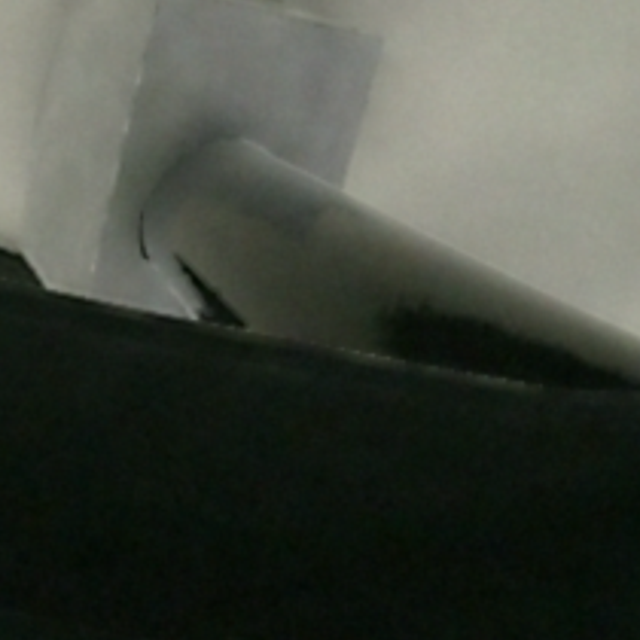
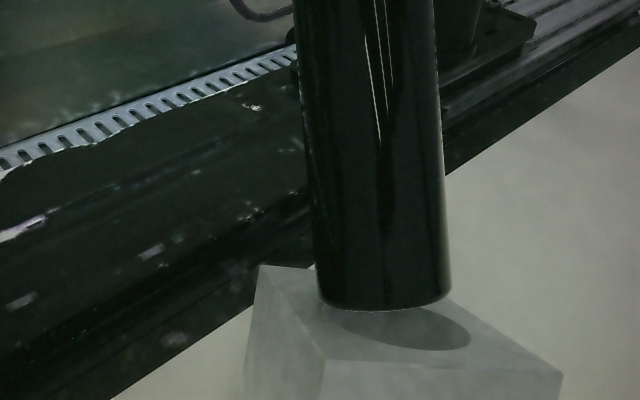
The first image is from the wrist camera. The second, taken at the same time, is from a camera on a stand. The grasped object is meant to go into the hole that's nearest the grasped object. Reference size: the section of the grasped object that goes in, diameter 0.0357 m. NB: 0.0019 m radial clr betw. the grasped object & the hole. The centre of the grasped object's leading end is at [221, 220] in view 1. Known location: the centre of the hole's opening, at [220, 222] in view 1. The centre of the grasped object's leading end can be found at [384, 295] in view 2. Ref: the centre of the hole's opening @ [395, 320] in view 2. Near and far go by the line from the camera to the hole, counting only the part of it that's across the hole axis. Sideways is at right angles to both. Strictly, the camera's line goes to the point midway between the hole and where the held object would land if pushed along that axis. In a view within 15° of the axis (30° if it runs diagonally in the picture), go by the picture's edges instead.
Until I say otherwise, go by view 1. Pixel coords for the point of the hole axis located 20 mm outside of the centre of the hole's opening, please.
[264, 256]
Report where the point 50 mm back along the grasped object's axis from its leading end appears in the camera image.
[300, 286]
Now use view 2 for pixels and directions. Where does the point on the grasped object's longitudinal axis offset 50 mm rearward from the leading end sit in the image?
[369, 105]
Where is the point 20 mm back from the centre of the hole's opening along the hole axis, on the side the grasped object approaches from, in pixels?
[409, 247]
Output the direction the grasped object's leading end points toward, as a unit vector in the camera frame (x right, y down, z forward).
[0.08, 0.99, 0.07]
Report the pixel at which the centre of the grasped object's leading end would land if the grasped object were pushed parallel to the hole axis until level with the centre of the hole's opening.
[380, 316]
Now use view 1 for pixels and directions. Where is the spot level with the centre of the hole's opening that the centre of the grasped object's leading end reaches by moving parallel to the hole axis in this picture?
[210, 211]
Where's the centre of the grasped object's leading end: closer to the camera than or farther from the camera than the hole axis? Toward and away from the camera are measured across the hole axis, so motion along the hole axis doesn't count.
Closer
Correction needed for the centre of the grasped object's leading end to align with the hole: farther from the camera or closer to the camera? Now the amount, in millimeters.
Farther, 4.1 mm
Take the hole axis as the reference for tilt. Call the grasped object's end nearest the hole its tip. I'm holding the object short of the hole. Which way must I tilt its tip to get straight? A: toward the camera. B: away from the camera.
A
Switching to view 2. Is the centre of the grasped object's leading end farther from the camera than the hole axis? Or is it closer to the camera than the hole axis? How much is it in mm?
Farther, 0.6 mm
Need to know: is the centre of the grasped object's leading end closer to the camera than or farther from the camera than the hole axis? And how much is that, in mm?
Farther, 0.6 mm
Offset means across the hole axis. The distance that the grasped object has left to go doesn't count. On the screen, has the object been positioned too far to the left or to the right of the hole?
It has been positioned too far to the left.
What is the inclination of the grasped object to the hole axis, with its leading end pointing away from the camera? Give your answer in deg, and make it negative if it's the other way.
0.0
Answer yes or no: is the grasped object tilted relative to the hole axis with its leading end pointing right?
Yes
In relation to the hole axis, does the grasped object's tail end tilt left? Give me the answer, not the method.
Yes
